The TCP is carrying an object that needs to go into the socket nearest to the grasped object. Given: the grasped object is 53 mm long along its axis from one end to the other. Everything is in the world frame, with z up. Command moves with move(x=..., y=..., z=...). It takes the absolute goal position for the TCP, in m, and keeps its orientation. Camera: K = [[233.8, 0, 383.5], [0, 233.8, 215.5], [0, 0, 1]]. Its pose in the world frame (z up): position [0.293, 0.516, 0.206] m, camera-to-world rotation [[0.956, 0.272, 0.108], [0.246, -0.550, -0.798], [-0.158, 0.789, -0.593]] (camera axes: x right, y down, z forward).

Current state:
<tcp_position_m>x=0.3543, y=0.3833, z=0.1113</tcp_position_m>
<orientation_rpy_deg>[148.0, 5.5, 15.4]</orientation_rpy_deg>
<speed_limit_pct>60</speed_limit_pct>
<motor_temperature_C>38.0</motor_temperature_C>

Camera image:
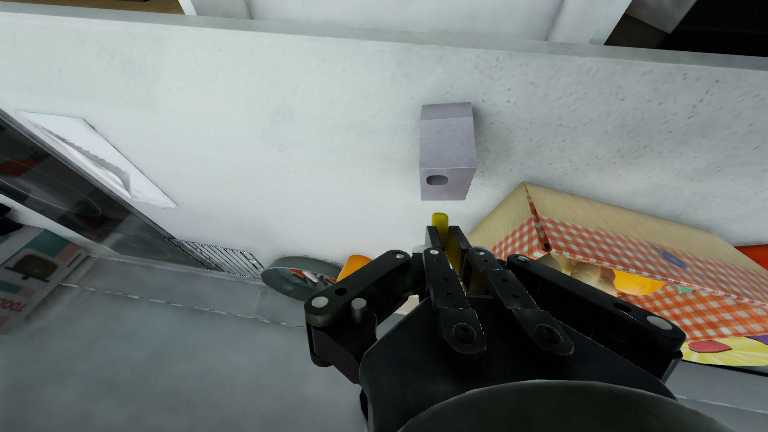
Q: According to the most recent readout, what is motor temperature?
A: 38.0 C
